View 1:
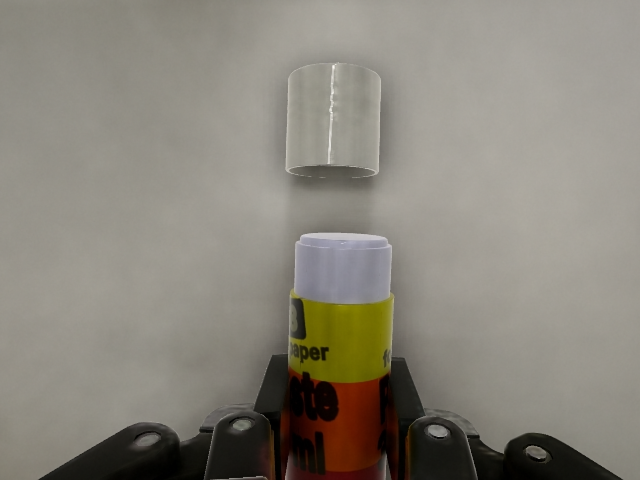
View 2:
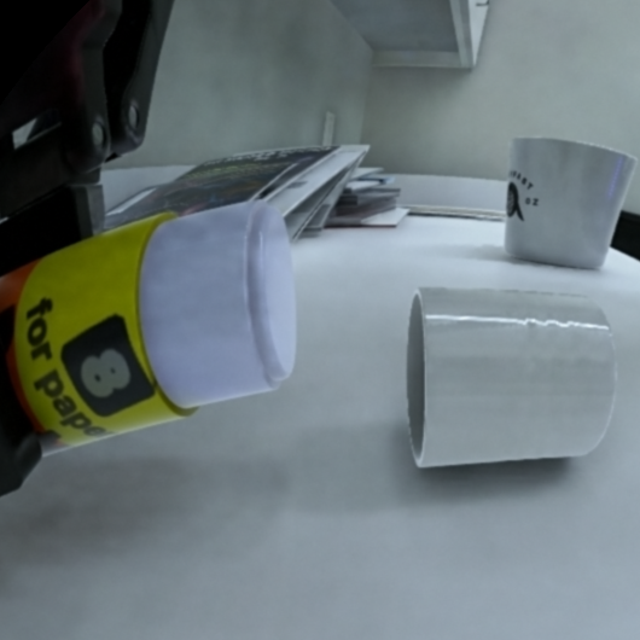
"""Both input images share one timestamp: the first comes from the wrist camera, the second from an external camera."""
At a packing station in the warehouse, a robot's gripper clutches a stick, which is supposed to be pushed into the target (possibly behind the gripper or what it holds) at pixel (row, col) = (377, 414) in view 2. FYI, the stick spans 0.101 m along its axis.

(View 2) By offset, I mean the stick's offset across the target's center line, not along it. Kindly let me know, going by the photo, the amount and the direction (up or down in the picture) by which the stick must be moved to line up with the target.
Down, 13.9 mm
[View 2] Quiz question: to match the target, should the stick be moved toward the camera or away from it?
Away from it
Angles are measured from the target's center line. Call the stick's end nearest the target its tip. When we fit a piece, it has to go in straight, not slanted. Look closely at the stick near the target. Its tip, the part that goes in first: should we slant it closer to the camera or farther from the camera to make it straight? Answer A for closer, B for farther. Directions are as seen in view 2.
B
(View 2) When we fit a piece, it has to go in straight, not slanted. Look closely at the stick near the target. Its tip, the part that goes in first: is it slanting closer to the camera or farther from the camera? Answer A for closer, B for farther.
A
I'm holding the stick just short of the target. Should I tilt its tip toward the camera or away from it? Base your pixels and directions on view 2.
Away from the camera.
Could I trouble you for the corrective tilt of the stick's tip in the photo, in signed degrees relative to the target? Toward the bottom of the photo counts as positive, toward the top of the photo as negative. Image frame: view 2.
+5°
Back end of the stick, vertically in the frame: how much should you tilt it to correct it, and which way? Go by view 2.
5°, up
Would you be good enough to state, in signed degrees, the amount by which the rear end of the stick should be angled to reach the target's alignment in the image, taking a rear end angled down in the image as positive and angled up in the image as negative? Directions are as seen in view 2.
-5°
